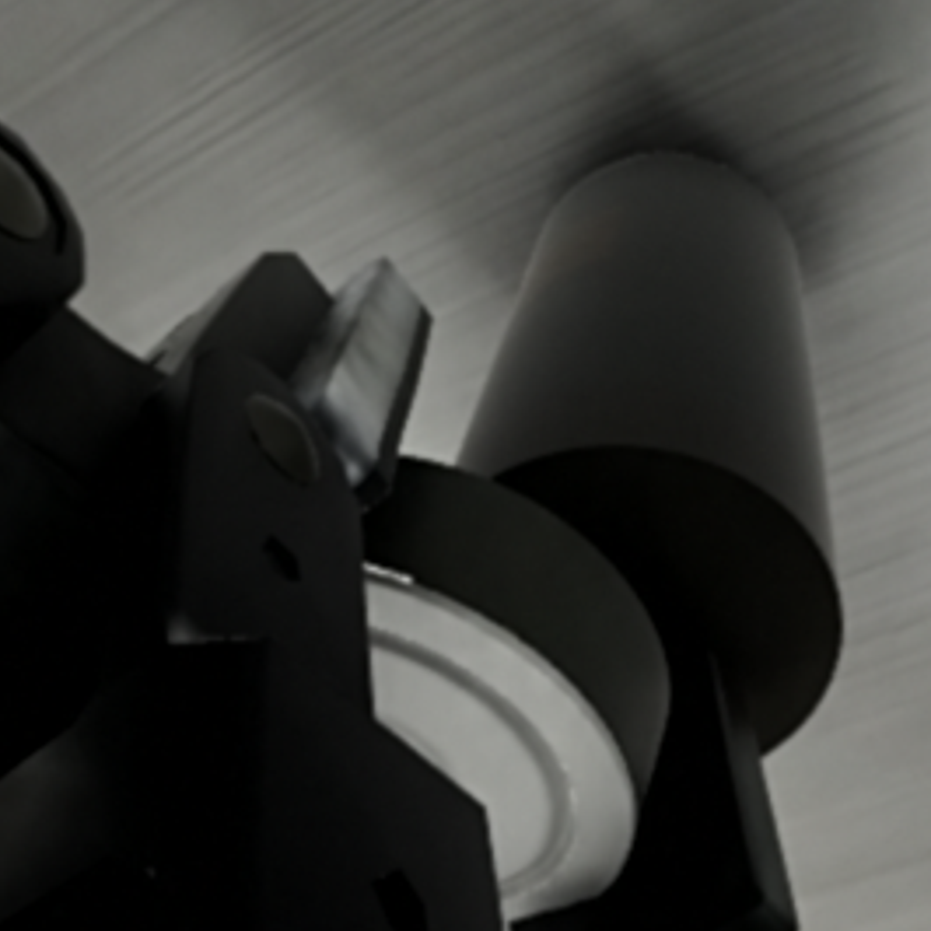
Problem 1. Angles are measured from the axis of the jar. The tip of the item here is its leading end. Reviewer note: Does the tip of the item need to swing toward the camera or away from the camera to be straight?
The tip needs to swing 8° away from the camera.
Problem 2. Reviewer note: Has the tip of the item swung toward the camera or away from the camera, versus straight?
The tip has swung 8° toward the camera.
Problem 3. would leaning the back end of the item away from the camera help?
no
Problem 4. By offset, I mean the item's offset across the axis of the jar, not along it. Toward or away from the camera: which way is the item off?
Toward the camera
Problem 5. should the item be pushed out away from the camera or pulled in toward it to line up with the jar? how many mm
pushed out away from the camera, 4.9 mm
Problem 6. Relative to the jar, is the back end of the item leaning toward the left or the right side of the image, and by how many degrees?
Toward the left side, 6 degrees
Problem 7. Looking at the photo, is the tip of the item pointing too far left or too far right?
It's pointing too far right.
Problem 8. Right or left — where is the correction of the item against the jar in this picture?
Right
